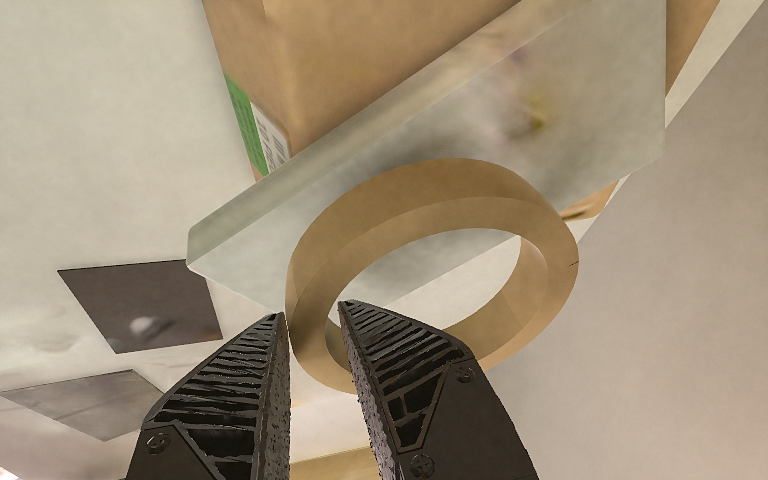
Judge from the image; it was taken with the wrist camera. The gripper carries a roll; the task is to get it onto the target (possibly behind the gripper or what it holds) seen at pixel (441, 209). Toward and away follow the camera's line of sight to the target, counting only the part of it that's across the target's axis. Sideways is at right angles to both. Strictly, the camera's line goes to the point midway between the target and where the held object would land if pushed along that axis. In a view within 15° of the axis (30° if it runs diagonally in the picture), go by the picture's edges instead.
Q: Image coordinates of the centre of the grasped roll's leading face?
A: (422, 274)
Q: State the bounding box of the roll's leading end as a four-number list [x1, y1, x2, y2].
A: [285, 157, 547, 353]
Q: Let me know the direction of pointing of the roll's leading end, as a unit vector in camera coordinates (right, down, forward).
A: [-0.23, -0.65, 0.72]
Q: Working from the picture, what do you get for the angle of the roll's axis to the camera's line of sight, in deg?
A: 50
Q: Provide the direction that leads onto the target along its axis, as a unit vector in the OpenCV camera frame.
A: [-0.25, -0.73, 0.64]
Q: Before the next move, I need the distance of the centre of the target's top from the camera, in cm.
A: 16.8 cm
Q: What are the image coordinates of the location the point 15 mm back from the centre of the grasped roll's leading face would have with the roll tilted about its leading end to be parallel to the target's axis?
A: (435, 309)
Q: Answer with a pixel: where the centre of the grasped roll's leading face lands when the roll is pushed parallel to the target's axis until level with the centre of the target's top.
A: (402, 224)
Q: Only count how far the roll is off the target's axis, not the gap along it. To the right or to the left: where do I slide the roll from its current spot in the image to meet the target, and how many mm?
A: To the right, 16.6 mm
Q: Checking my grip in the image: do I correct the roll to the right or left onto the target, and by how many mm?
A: Right, 16.6 mm
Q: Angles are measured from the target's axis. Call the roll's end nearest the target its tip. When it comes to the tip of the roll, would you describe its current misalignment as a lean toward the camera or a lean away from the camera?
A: Away
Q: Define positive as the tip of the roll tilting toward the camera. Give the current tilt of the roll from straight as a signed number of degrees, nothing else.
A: -6
